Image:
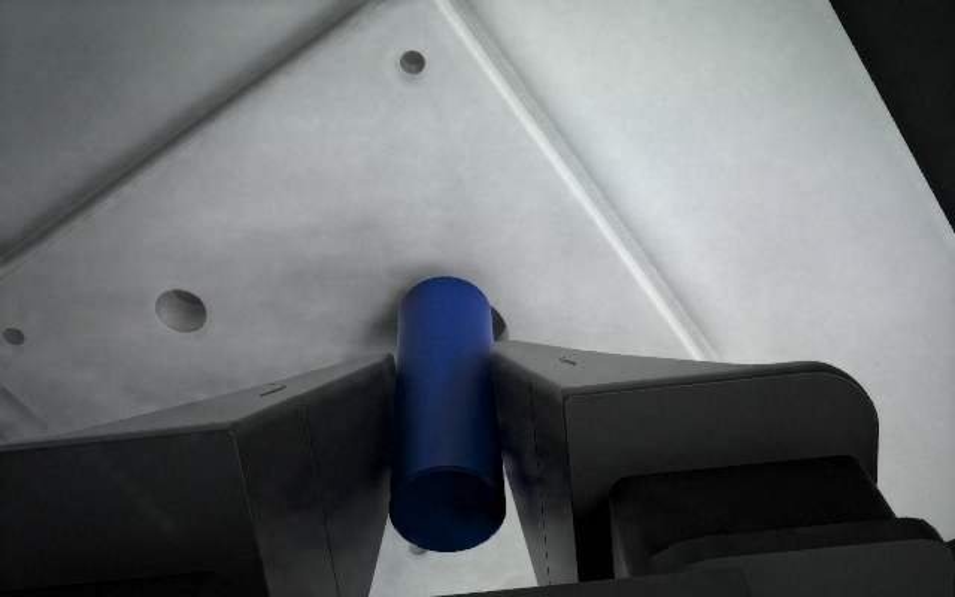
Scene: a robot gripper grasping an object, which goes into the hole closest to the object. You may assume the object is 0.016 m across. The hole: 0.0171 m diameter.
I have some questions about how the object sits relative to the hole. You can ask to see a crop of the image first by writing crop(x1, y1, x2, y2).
crop(270, 160, 640, 530)
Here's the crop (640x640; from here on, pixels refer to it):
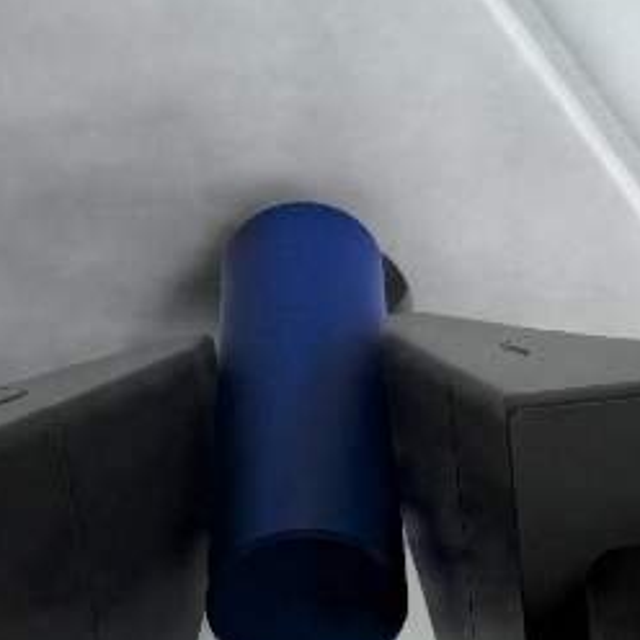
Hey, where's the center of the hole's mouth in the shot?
(327, 307)
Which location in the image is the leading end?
(302, 267)
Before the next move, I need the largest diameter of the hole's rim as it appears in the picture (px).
166 px
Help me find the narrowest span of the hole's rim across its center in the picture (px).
137 px
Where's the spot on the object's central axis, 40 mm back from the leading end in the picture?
(306, 533)
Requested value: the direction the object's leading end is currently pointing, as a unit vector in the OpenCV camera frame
[-0.03, -0.54, 0.84]
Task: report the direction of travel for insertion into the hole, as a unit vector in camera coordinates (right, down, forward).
[0.03, -0.53, 0.85]
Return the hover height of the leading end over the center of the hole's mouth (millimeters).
2.3 mm
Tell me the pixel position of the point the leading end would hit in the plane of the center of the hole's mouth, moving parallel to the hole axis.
(303, 255)
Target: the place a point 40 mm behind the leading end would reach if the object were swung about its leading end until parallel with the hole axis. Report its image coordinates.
(276, 530)
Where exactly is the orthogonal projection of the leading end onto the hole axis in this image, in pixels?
(326, 320)
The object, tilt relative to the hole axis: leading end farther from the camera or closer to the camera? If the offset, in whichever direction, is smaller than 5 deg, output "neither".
neither
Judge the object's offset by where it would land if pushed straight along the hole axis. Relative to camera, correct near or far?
Far
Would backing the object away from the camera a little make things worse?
No
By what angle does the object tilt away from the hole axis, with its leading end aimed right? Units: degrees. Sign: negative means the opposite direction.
-4
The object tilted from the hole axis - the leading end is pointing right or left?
Left
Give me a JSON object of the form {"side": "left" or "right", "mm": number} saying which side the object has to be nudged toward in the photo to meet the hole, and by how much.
{"side": "right", "mm": 2.8}
